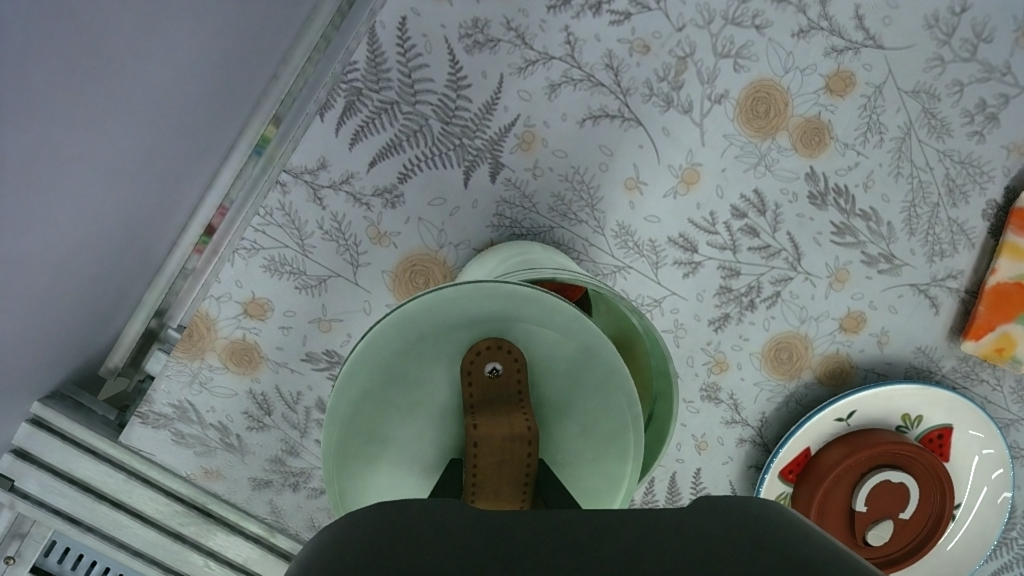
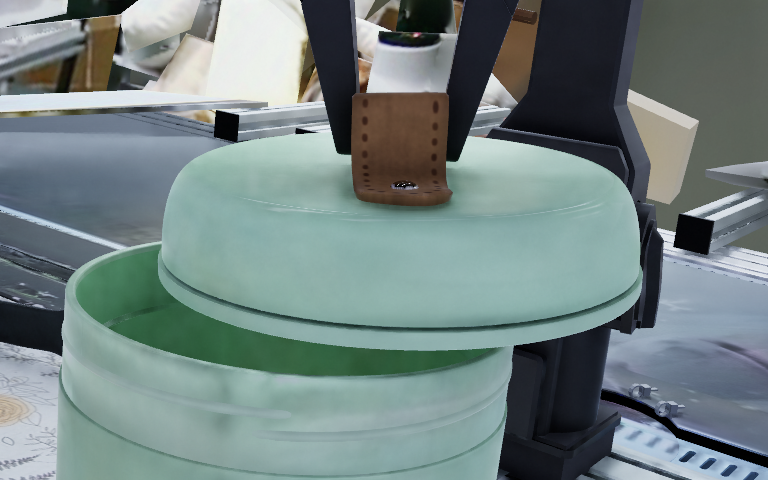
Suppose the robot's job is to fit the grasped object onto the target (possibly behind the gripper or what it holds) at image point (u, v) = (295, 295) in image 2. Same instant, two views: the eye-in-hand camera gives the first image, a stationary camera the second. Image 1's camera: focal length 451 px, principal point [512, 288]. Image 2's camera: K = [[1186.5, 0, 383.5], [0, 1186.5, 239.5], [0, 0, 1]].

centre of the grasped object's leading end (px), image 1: [486, 428]
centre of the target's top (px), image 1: [547, 409]
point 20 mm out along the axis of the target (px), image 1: [554, 434]
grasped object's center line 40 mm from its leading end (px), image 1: [495, 494]
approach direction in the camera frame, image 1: [-0.05, -0.18, 0.98]
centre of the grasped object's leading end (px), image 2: [399, 268]
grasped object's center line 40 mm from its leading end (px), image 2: [405, 99]
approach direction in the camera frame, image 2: [-0.11, 0.96, 0.25]
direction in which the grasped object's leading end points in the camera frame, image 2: [-0.03, 0.97, 0.26]
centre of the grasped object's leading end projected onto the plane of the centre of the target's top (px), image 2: [395, 301]
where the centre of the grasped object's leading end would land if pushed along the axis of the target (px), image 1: [486, 417]
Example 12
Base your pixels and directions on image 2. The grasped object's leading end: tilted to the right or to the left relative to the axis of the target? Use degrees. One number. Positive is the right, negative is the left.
4
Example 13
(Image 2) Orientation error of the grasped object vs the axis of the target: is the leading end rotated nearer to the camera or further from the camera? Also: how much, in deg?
further, 1°
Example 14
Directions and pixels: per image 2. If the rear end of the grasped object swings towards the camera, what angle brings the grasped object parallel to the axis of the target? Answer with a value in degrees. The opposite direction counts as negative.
-1
